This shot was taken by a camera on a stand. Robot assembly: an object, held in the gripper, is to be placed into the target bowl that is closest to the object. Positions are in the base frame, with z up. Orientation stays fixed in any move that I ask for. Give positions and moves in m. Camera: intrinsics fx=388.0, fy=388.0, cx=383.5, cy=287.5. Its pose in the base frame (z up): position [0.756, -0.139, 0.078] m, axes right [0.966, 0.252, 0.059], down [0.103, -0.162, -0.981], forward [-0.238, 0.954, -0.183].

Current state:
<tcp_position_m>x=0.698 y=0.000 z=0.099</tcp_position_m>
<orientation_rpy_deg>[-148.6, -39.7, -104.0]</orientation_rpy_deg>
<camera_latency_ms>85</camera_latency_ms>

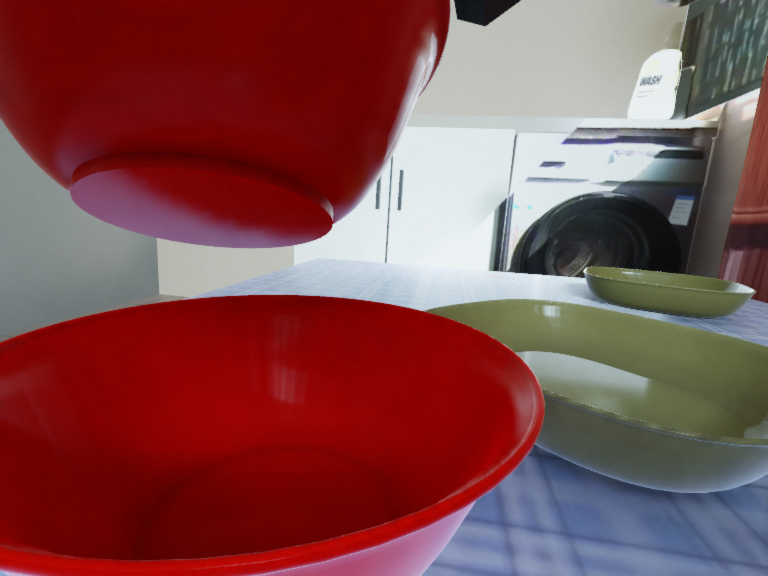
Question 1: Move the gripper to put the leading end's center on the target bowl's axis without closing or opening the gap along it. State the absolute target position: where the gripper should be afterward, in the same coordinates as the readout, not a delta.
x=0.717 y=-0.005 z=0.099
